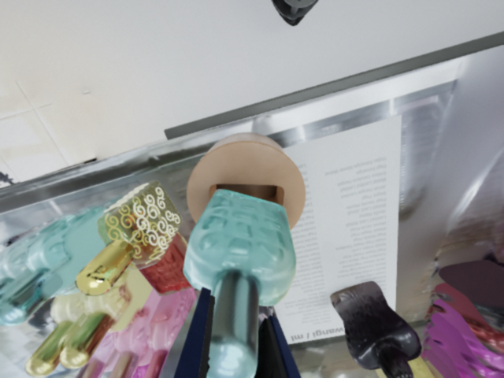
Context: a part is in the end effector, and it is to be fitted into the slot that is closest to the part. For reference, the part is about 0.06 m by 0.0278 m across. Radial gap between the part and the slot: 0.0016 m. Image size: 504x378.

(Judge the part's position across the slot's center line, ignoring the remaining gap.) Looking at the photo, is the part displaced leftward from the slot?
No
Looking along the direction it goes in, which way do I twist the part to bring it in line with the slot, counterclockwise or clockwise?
Twist it 14° counterclockwise.
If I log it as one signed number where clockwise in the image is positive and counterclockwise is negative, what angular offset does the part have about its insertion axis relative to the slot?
14°
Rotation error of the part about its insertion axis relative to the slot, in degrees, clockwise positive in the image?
+14
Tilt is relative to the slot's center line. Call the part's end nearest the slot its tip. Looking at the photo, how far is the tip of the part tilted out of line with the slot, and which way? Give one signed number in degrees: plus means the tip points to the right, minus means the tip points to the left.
4°
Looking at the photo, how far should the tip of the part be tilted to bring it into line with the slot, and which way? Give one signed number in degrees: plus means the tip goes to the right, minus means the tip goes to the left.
-4°
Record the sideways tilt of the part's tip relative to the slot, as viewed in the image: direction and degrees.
Right, 4°
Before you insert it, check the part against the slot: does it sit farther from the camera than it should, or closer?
Farther
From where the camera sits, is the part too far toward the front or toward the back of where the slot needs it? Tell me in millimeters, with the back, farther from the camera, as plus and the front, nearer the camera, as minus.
+5.5 mm
